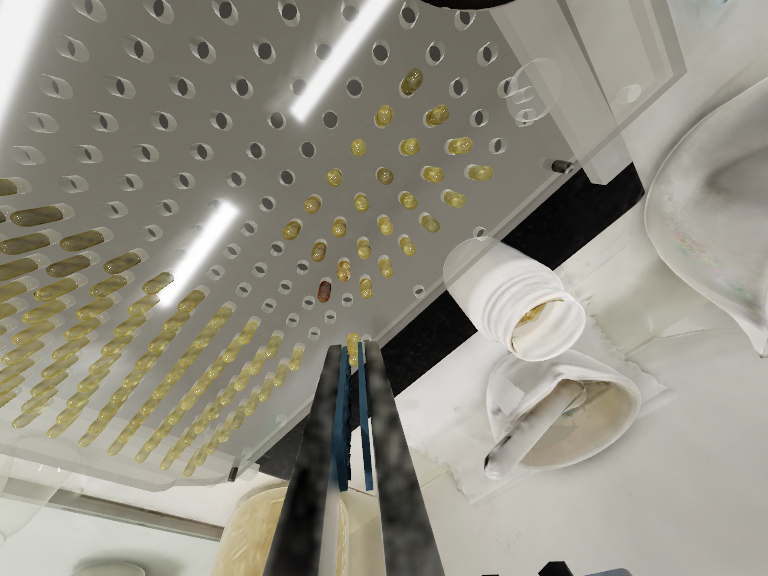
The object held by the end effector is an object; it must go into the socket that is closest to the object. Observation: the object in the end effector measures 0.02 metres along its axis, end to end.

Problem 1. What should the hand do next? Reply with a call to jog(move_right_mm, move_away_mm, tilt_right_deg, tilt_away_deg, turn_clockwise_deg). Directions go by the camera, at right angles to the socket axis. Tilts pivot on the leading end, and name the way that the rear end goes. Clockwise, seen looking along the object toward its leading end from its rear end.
jog(-3.2, -3.5, -1, -1, 0)
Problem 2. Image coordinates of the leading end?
(353, 335)
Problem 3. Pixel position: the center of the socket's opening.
(347, 302)
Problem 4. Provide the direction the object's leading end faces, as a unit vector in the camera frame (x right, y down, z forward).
[-0.13, -0.46, 0.88]
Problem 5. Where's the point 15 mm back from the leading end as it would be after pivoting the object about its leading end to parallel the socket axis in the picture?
(353, 356)
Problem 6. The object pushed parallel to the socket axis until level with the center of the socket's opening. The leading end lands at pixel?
(353, 307)
